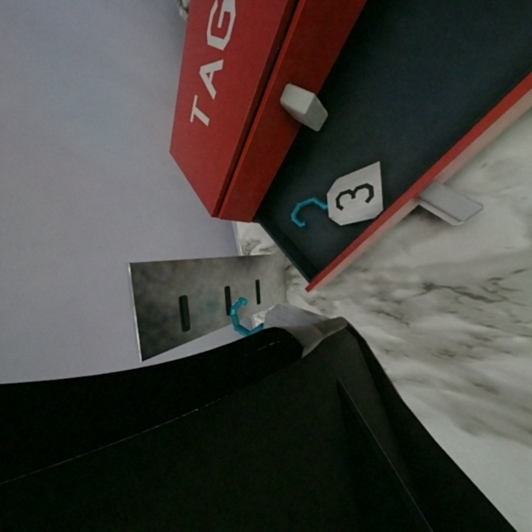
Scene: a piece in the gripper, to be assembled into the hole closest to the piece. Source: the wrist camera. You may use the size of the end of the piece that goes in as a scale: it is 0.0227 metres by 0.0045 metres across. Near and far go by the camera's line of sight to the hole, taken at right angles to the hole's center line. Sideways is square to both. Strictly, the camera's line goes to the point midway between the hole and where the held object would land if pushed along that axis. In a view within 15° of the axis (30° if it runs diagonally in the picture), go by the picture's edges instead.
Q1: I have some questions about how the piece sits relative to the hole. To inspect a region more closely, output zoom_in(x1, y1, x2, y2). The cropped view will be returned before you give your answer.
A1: zoom_in(180, 250, 280, 350)
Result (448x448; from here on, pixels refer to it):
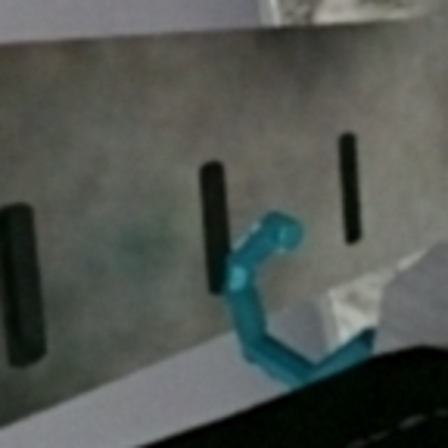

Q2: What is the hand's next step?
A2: Tilt the piece's rear end 6° up in the image, pivoting on its leading end. Turn it 11° counterclockwise, as seen from its rear end. Shift the piece 5.4 mm up in the image and 1.4 mm away from the camera. Then push it straight in.

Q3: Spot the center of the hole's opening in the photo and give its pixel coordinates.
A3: (216, 228)

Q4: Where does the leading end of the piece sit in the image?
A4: (233, 269)

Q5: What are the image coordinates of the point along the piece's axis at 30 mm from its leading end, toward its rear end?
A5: (358, 339)

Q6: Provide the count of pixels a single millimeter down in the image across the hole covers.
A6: 6.0

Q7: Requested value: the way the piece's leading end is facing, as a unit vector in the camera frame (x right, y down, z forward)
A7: [-0.69, -0.10, 0.72]

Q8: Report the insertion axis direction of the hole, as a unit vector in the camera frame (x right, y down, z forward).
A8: [-0.72, -0.01, 0.69]

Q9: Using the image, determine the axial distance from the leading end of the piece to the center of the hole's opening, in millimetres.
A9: 10.4 mm

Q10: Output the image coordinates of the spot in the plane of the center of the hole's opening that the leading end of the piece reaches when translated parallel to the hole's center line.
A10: (198, 257)

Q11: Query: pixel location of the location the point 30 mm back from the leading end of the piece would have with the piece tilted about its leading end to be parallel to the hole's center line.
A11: (366, 315)
